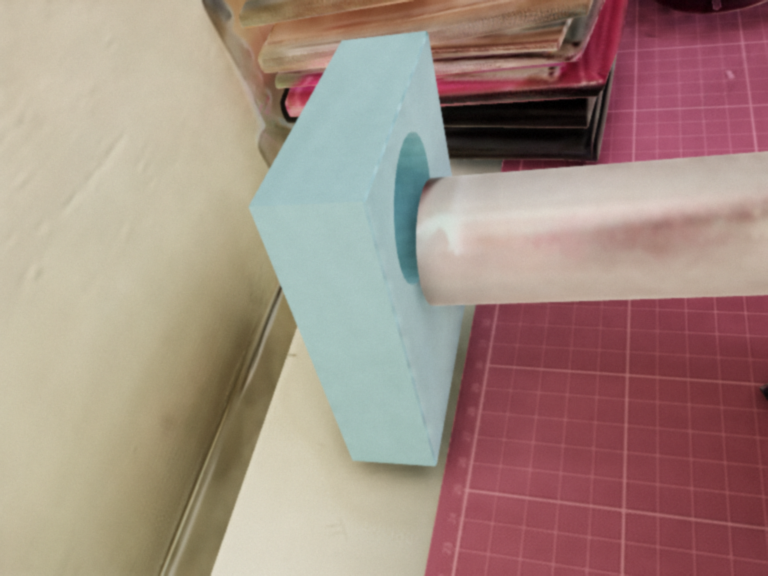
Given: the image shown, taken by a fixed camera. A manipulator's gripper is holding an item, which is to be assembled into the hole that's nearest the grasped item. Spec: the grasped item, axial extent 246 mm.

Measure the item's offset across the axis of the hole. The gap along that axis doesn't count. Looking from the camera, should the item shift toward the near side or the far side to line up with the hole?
Near side
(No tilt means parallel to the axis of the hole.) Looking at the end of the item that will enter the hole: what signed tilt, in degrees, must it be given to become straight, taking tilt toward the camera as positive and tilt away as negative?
2°
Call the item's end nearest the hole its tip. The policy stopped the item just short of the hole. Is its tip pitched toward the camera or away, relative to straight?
Its tip is pitched away from the camera.
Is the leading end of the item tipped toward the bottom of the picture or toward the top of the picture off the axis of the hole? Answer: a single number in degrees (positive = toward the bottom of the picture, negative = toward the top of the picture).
2
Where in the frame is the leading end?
[433, 241]
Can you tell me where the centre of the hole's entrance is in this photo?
[414, 208]
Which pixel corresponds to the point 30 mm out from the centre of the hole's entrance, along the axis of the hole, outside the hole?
[517, 203]
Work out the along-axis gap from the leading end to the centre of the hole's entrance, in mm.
1
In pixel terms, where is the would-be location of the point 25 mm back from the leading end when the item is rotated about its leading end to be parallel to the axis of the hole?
[511, 239]
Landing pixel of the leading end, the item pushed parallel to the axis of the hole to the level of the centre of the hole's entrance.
[430, 241]
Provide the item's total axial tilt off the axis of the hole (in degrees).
3
